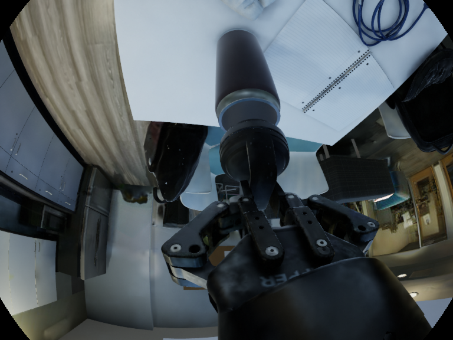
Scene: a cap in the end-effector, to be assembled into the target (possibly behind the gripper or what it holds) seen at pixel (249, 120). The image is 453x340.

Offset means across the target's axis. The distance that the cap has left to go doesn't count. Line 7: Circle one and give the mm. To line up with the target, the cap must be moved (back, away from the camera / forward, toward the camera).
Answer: Forward, toward the camera, 5 mm

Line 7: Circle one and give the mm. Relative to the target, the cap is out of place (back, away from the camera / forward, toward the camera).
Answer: Back, away from the camera, 5 mm

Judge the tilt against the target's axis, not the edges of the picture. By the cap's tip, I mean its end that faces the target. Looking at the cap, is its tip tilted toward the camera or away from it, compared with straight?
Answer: away
